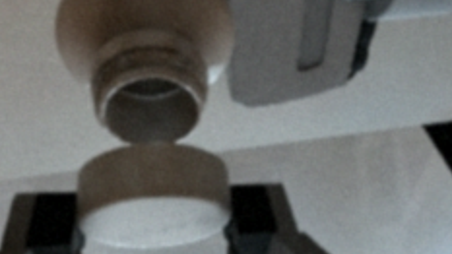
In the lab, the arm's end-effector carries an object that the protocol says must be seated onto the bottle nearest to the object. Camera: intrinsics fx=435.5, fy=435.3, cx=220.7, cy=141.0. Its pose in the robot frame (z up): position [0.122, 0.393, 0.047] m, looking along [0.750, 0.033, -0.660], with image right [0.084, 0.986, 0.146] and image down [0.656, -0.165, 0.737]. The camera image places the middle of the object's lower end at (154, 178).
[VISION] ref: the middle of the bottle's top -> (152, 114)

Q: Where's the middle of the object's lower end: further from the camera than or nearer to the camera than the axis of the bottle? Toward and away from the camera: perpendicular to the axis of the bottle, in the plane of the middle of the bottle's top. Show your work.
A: Leading end at (154, 178), bottle at (152, 114)
Gap along the axis ≈ 30.5 mm
Pushed straight on, it lands at (150, 99)
Its miss has a component of 15.2 px nearer to the camera
Scale that way ≈ 2.33 px/mm
Offset = 15.2 / 2.33 = 6.5 mm
Final answer: Nearer
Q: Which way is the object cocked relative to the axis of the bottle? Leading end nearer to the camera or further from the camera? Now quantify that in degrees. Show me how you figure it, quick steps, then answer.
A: If it were straight, the object would be seen about 52° from end-on
It's seen about 64° from end-on
Its back end leans 64 - 52 = 12° further from the camera, so its leading end points nearer to the camera
Final answer: 12° nearer
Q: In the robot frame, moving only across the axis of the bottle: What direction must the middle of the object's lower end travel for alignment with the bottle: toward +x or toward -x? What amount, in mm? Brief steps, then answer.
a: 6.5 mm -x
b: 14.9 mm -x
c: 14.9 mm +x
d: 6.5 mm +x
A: Move to the right ≈ 0.4 mm, along [0.16, 0.99, 0.00]
Move further from the camera ≈ 6.5 mm, along [0.99, -0.16, 0.00]
x: 0.4 × 0.16 + 6.5 × 0.99 = 6.5 mm
Final answer: d
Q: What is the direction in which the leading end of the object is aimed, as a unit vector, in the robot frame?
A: [-0.20, 0.06, -0.98]
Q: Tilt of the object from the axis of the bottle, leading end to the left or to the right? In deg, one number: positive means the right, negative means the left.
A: 1
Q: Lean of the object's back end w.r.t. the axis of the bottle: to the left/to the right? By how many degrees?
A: 1° left
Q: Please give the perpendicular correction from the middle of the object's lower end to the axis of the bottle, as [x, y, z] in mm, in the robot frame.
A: [6.5, -0.7, 0.0]
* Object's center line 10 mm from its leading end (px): (156, 214)
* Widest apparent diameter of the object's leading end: 150 px
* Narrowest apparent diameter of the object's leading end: 65 px
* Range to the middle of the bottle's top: 14.1 cm
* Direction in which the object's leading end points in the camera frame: [-0.10, -0.86, 0.50]
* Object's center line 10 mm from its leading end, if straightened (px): (156, 210)
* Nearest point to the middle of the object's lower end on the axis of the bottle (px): (157, 192)
